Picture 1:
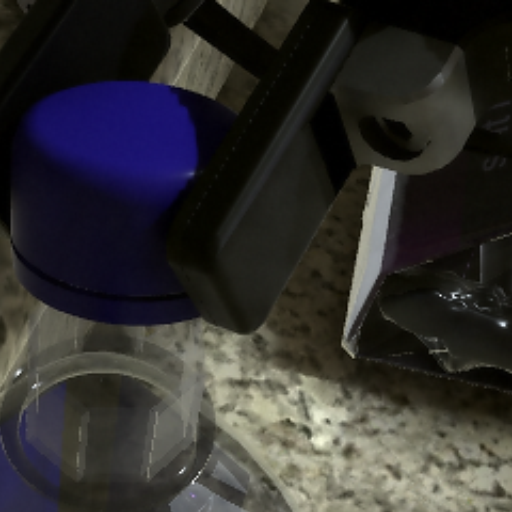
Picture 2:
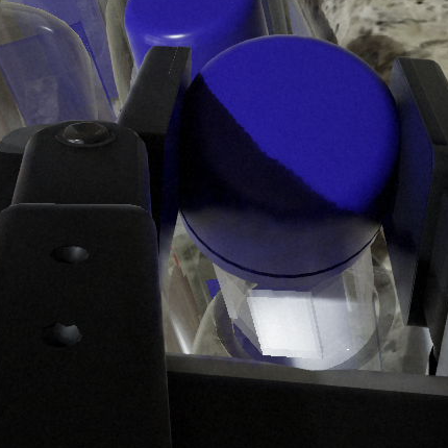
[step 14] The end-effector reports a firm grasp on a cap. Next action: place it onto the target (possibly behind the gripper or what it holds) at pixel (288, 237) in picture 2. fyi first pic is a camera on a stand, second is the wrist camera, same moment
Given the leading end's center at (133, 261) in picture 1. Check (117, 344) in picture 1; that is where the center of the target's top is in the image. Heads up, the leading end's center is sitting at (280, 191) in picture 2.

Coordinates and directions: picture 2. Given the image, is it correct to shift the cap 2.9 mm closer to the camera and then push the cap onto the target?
No. That move goes the wrong way. Swing the cap's tail end 10° left and 16° farther from the camera, pivoting on its leading end. Move the cap 2.9 mm farther from the camera. Then guide it straight on.
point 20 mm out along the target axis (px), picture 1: (128, 245)
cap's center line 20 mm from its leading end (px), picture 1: (138, 119)
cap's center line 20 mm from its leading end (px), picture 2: (291, 114)
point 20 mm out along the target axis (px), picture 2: (269, 149)
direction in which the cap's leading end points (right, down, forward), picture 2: [0.01, 0.52, 0.85]
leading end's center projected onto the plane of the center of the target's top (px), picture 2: (293, 251)
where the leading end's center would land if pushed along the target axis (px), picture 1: (125, 328)
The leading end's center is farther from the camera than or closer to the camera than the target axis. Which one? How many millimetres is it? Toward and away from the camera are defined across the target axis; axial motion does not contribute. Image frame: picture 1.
farther, 2.8 mm
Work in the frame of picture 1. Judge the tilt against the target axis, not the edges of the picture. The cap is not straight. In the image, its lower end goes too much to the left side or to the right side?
right
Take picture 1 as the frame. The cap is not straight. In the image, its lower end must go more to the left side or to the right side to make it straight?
left
